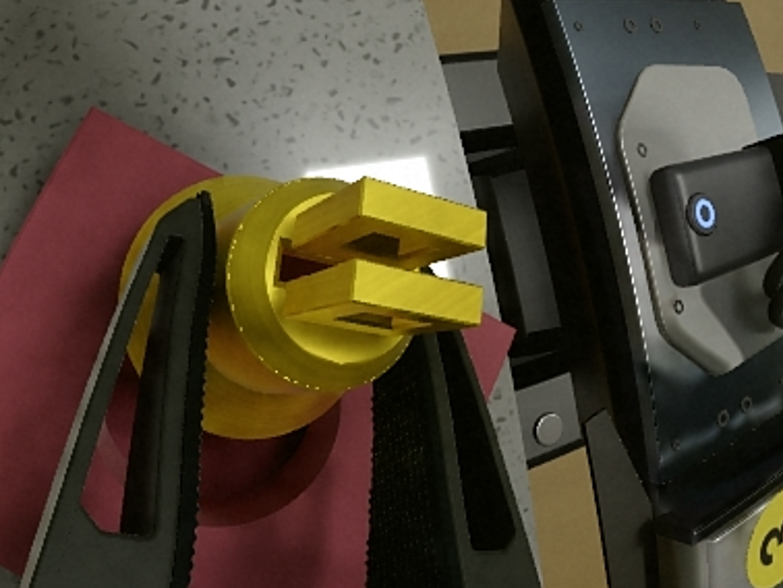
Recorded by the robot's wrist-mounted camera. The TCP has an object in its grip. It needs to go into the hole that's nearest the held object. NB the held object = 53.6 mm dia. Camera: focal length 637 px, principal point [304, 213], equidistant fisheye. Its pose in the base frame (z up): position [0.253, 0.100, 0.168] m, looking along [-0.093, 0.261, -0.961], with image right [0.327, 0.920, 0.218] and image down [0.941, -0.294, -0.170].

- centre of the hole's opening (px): [217, 406]
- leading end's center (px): [252, 305]
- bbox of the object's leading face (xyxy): [118, 175, 369, 438]
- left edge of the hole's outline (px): [89, 403]
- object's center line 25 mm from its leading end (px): [302, 290]
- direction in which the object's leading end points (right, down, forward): [-0.40, 0.23, 0.89]
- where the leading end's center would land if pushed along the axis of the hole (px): [246, 306]
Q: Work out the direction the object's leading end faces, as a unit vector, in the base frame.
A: [0.00, -0.20, -0.98]
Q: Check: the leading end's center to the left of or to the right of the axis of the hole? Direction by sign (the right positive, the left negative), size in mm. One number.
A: 6.3
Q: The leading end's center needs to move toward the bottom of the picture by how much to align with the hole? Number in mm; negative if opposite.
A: 21.6
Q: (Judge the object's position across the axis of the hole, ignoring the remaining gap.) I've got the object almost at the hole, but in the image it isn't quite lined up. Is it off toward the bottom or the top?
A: top
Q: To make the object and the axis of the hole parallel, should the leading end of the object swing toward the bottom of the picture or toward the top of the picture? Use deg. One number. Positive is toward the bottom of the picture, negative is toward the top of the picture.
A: -4.0
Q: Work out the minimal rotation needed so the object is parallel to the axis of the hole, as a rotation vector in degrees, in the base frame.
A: [12, 0, 0]
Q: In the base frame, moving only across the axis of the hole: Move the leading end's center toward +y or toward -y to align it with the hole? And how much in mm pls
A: 13.1 mm -y
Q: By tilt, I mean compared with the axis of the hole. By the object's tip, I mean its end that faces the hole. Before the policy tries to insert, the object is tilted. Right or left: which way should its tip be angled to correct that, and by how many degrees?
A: Right, 11.1 degrees
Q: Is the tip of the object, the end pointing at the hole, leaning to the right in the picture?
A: No
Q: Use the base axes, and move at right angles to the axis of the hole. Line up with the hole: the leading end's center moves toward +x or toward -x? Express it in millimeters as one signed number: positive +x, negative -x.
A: 18.2
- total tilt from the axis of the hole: 11.8°
